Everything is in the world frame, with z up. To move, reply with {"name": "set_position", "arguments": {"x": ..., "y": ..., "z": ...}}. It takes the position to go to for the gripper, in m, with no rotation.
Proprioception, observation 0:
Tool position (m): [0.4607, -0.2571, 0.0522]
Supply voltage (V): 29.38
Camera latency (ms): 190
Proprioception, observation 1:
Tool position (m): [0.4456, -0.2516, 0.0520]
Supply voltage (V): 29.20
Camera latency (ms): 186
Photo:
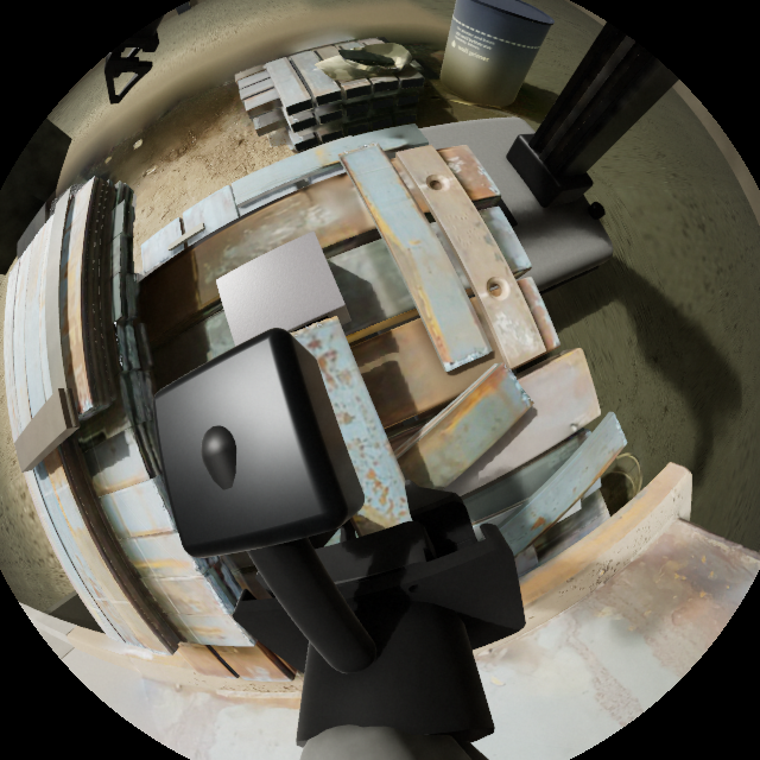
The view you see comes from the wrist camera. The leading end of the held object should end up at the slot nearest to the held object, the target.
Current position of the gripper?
[0.4456, -0.2516, 0.0520]
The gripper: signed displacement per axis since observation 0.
[-0.0151, 0.0055, -0.0002]
